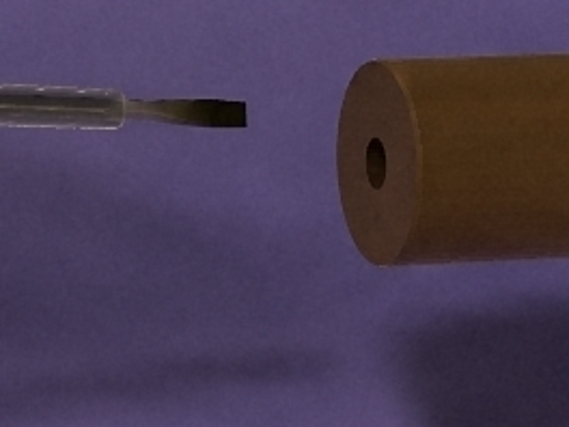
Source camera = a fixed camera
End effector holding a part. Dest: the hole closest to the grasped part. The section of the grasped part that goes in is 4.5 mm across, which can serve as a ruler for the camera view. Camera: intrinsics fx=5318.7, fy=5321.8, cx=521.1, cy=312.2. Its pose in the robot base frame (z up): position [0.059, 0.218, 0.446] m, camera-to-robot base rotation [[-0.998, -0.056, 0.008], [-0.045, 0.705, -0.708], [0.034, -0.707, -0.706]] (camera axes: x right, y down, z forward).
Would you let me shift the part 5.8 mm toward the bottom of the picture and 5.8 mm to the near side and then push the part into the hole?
No. Swing the part's rear end 4.3 deg toward the bottom of the picture and 2.0 deg to the near side, pivoting on its leading end. Then make that move, and push it straight in.
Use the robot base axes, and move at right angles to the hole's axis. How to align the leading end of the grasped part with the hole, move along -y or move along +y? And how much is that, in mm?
+y, 7.6 mm
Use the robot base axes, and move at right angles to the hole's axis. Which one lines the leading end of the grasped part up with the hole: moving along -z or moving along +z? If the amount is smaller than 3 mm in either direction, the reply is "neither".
neither
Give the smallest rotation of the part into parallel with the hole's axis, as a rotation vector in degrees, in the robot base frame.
[-2, 1, 4]
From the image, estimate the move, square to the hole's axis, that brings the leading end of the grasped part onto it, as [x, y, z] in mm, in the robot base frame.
[-3.0, 7.6, -0.5]
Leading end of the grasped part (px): (245, 115)
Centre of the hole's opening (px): (376, 163)
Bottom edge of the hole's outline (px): (377, 189)
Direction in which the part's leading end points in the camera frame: [0.92, 0.03, 0.38]
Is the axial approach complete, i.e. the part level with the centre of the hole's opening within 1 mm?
No
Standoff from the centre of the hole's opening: 12.7 mm
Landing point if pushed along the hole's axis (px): (353, 111)
